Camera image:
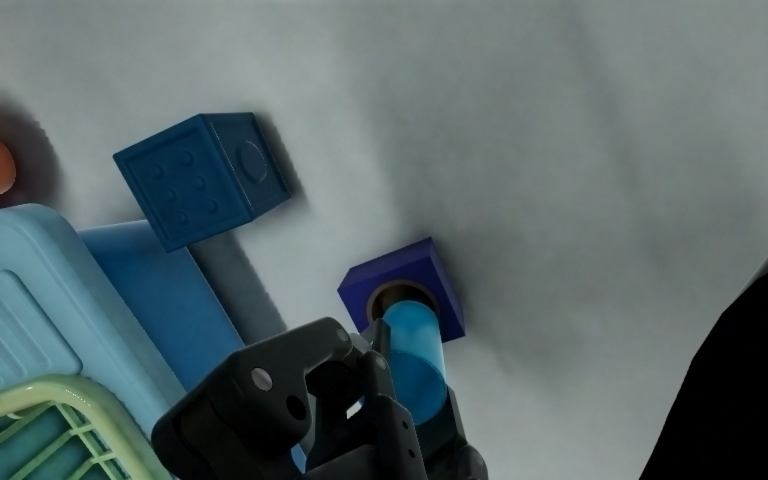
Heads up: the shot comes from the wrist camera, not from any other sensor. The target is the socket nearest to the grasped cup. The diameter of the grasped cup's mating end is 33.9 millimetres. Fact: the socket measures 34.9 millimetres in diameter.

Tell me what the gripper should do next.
Move the grasped cup 5.1 mm left and 5.2 mm to the near side. Then push it straight in.
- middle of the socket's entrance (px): (402, 313)
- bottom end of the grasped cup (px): (410, 324)
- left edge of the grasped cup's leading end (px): (383, 319)
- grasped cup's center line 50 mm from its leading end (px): (400, 385)
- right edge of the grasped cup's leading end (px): (438, 330)
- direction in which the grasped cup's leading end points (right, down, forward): [0.15, -0.33, 0.93]
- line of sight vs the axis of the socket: 28 deg
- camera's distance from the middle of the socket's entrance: 22.6 cm
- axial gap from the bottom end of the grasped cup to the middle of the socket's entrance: 0.8 mm
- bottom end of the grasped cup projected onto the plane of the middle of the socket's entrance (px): (410, 323)
